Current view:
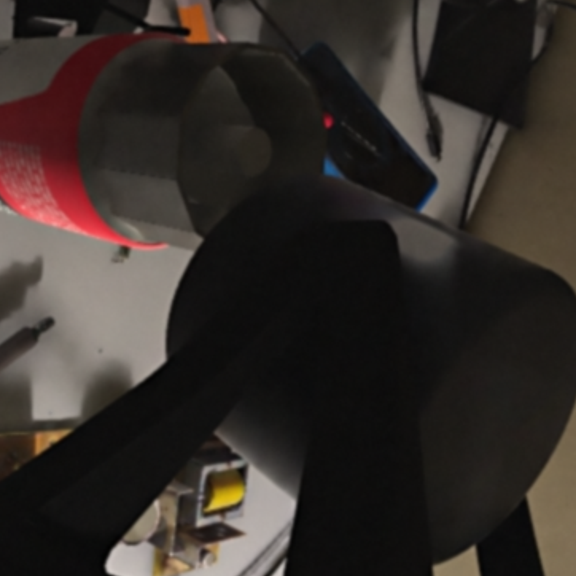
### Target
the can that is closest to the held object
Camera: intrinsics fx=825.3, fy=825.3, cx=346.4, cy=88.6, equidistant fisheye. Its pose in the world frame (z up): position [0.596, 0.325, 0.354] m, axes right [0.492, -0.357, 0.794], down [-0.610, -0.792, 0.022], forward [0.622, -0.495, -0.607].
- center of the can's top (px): [259, 151]
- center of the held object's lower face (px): [288, 309]
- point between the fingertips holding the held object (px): [418, 317]
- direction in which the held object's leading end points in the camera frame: [-0.67, -0.21, 0.72]
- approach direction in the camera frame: [-0.79, -0.02, 0.61]
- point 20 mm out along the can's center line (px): [332, 158]
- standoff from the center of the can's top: 22.2 mm
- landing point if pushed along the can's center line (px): [207, 288]
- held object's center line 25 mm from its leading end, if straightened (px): [399, 335]
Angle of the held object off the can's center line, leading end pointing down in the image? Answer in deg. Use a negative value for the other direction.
-13
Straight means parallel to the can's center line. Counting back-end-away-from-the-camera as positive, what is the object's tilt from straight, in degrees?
-7 degrees
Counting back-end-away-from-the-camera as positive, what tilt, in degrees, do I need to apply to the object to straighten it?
7 degrees
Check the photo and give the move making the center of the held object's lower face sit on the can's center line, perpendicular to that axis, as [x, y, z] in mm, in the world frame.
[28.8, 12.5, 0.0]
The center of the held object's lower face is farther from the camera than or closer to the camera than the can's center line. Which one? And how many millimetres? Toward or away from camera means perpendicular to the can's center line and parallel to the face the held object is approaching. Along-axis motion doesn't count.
8.2 mm closer
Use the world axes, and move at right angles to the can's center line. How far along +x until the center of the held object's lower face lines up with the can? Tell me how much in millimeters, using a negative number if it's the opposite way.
28.8
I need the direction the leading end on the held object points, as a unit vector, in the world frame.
[0.25, 0.05, -0.97]
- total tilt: 15°
